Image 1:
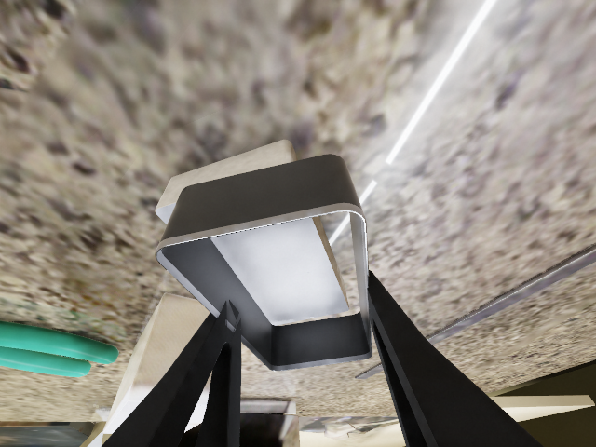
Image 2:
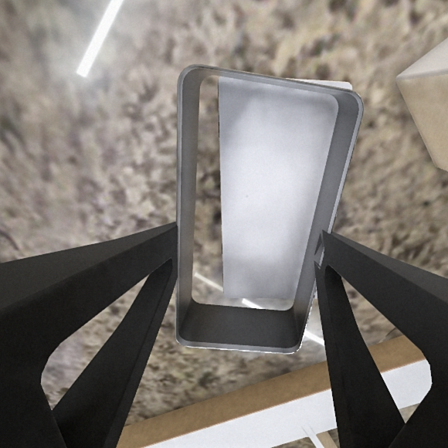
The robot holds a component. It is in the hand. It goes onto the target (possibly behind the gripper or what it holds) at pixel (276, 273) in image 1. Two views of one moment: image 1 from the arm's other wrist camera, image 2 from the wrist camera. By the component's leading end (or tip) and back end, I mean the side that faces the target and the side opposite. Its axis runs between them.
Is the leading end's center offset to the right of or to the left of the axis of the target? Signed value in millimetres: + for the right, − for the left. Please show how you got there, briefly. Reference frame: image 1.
Leading end at (295, 270), target at (276, 273)
Gap along the axis ≈ 2.5 mm
Pushed straight on, it lands at (295, 265)
Its miss has a component of 19.1 px to the right
Scale that way ≈ 2.26 px/mm
Offset = 19.1 / 2.26 = 8.5 mm
Answer: 8.5

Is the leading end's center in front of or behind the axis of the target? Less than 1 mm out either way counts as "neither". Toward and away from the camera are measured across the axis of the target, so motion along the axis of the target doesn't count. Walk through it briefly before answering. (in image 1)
Image 1: leading end at (295, 270), target at (276, 273)
Image 2: leading end at (255, 215), target at (278, 207)
Let g be the gap along the axis, d the offset away from image 1's camera, and s the offset to the right in image 1
s ≈ 8.5 mm
In image 1 it looks -1.4 mm out along the axis: 0.83 g + 0.56 d - 0.02 s = -1.4
In image 2 it looks 1.6 mm out along the axis: 0.4 g - 0.79 d - 0.47 s = 1.6
Solving: g = 2.5 mm, d = -5.8 mm
Answer: in front

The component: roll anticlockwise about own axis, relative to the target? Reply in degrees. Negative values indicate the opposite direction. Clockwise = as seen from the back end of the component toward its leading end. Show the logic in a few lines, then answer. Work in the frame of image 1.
Across its leading end, its midline runs from (238, 280) to (356, 259)
Matched to the target, that would run from (240, 283) to (355, 255)
So it's rolled about 5° clockwise
Answer: -5
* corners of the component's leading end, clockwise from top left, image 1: (172, 188), (345, 149), (362, 313), (272, 327)
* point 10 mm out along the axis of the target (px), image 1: (276, 293)
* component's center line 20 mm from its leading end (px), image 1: (298, 314)
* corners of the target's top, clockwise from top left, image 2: (216, 72), (355, 81), (320, 300), (222, 298)
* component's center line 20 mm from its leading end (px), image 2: (253, 239)
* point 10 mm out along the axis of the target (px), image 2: (279, 217)
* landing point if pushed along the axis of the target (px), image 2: (255, 212)
